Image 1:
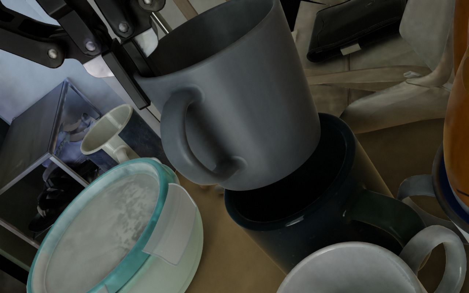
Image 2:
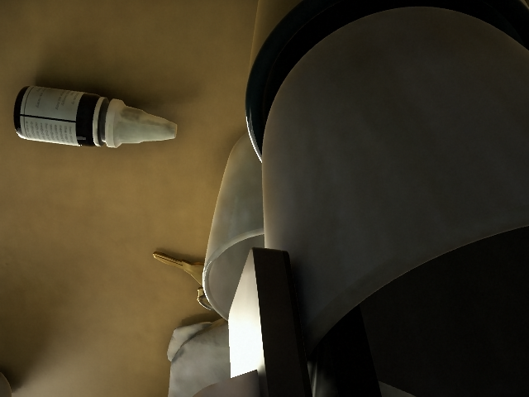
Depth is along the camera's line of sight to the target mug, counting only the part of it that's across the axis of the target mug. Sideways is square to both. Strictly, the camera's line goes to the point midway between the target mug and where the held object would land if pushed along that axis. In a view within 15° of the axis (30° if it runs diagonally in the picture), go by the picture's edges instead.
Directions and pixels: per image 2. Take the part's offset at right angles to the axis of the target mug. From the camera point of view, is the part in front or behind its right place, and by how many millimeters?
In front, 6 mm
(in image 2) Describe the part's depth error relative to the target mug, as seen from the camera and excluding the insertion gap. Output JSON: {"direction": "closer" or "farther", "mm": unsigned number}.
{"direction": "closer", "mm": 6}
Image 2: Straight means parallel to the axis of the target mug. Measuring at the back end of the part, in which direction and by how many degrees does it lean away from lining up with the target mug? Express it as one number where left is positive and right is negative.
-9°
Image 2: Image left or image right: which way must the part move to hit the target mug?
Image right
